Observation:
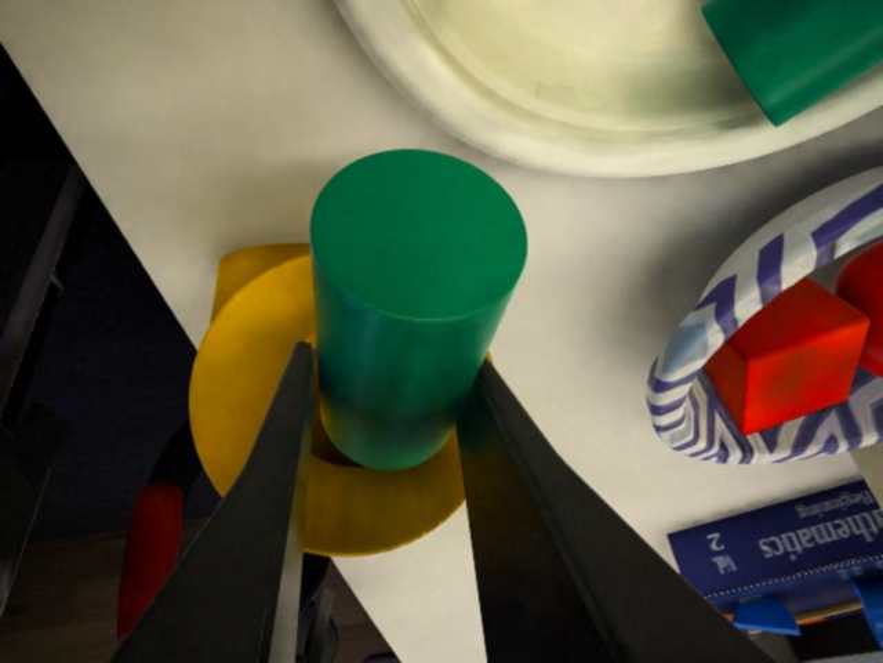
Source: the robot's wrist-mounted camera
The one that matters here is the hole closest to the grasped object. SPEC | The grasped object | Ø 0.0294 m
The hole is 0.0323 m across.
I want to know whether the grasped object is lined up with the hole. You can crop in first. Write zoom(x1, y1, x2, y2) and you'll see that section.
zoom(220, 130, 690, 600)
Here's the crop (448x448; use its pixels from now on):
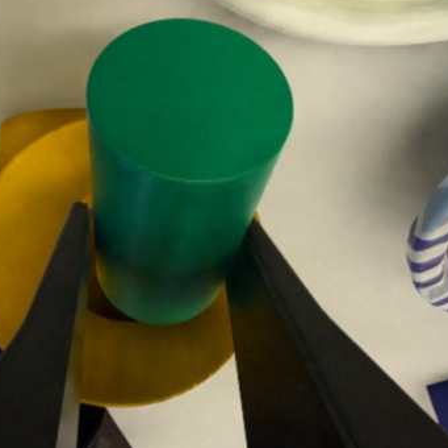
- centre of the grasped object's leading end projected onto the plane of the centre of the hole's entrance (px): (157, 265)
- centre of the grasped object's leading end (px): (161, 261)
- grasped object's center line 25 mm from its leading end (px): (171, 209)
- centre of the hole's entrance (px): (129, 250)

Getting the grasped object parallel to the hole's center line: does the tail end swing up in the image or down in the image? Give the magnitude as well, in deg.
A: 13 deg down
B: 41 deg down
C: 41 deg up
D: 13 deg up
A

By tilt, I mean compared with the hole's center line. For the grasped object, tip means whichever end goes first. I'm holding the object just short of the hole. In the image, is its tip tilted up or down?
Down

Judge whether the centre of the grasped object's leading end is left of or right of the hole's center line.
right

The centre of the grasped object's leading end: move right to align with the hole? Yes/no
no

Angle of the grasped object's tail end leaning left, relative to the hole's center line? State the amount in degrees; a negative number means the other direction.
7

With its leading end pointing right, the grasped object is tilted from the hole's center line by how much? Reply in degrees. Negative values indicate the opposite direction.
7

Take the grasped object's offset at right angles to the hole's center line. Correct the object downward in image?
No

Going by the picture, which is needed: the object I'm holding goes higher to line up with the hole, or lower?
higher

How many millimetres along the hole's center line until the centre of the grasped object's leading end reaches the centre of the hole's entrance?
Unclear from nearly end-on: probably 0 to 11 mm. A look from the side would help.
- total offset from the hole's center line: 8 mm
